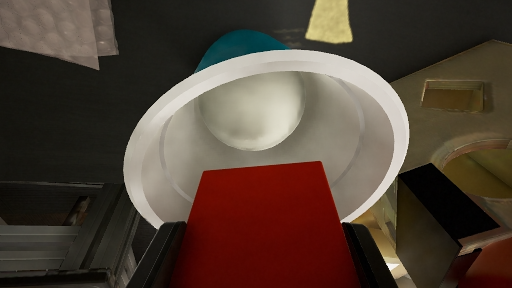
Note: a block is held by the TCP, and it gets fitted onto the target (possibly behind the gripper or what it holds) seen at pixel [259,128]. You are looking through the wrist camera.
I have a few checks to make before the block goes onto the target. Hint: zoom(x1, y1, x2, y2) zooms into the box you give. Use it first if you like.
zoom(80, 8, 360, 288)
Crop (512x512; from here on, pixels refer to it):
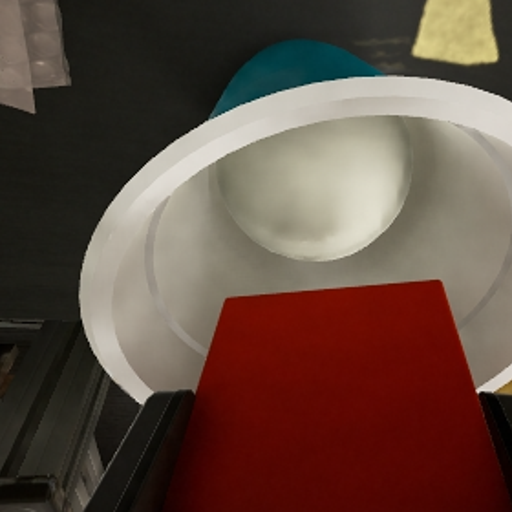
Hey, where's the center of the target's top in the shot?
(327, 220)
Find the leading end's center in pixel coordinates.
(341, 354)
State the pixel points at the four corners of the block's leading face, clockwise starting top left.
(223, 295), (441, 276), (434, 400), (271, 408)
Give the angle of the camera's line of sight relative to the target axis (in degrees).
36
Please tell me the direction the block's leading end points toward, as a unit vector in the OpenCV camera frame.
[0.03, -0.62, 0.79]
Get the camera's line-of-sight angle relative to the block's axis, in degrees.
53
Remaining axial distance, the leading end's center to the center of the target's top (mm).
37 mm
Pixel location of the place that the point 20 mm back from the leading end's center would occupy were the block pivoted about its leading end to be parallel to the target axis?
(359, 440)
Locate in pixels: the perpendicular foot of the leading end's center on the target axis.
(351, 318)
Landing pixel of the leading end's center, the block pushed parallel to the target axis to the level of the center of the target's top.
(321, 253)
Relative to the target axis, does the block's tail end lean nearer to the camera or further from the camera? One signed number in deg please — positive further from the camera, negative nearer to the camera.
-3
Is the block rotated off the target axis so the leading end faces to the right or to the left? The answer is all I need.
Right
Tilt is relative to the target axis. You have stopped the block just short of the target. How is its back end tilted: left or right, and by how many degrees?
Left, 9°
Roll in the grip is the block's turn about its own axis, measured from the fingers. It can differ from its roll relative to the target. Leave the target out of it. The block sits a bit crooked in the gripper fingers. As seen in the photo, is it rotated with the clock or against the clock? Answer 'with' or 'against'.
against
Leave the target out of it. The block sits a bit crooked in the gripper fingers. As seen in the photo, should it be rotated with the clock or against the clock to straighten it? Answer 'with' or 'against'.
with
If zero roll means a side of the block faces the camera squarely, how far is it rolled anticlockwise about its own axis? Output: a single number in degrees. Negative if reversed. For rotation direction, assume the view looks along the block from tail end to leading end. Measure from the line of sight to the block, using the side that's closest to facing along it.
6
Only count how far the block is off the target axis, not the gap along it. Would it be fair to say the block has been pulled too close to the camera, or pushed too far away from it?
pushed
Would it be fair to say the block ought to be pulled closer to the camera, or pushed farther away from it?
pulled
